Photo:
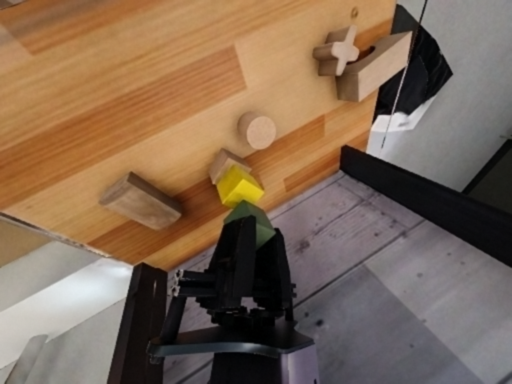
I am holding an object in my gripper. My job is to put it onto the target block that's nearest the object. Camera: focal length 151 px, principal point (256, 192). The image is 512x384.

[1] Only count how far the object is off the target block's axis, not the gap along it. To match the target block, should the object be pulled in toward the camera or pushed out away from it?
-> Pulled in

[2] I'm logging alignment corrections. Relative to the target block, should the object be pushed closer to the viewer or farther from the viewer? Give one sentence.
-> It should be pushed closer to the viewer.

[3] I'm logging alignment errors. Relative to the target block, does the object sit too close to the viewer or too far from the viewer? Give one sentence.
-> It sits too far from the viewer.

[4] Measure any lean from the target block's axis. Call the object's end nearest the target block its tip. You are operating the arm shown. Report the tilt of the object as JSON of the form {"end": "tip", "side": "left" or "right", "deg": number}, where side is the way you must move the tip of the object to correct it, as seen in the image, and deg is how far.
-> {"end": "tip", "side": "left", "deg": 5}

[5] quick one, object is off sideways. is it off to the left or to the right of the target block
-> to the left
